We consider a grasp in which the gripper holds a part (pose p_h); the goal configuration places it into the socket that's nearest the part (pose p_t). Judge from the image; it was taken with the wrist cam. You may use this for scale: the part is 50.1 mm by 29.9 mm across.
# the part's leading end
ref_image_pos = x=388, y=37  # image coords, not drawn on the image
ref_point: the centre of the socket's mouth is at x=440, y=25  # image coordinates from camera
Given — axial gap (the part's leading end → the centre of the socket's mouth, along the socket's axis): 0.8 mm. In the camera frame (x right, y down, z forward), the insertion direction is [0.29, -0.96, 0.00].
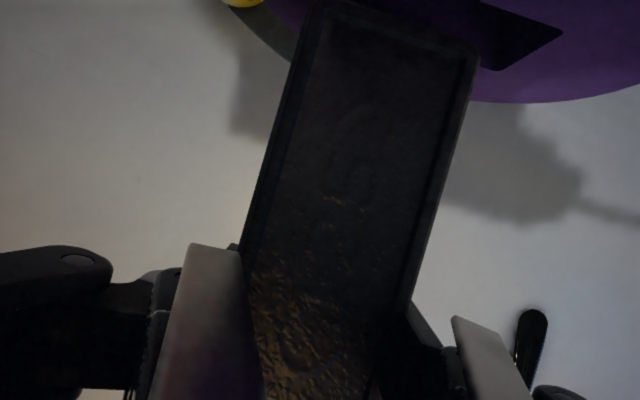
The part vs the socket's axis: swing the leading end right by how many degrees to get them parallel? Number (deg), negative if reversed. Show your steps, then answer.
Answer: Leading end at x=388, y=37
50 mm back along its center line: x=342, y=193
If it were straight, that would be at x=340, y=192
The difference has a component of 2.3 px right
At about 3.25 px/mm, that's 2.3 / 3.25 = 0.7 mm
Its rear end leans asin(0.7 / 50) = 1° that way, so its leading end points left
Final answer: +1

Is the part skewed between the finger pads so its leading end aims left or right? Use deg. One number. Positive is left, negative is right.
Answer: +1

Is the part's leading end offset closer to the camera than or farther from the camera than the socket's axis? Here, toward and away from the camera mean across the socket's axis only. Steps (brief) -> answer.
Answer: Leading end at x=388, y=37, socket at x=440, y=25
Gap along the axis ≈ 0.8 mm
Pushed straight in, it lands at x=389, y=34
Its miss has a component of 21.4 px farther from the camera
Scale that way ≈ 1.69 px/mm
Offset = 21.4 / 1.69 = 12.7 mm
Final answer: Farther

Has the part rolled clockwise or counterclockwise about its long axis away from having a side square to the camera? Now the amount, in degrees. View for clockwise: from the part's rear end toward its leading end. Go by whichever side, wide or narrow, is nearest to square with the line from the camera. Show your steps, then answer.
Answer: Across its leading end, its midline runs from x=315, y=12 to x=458, y=60
Square to the camera, that would run from x=315, y=17 to x=462, y=56
So it's rolled about 8° clockwise
Final answer: Clockwise, 8 degrees
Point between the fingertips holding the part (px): x=311, y=296
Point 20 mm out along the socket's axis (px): x=418, y=95
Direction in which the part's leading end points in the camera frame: [0.28, -0.96, 0.00]
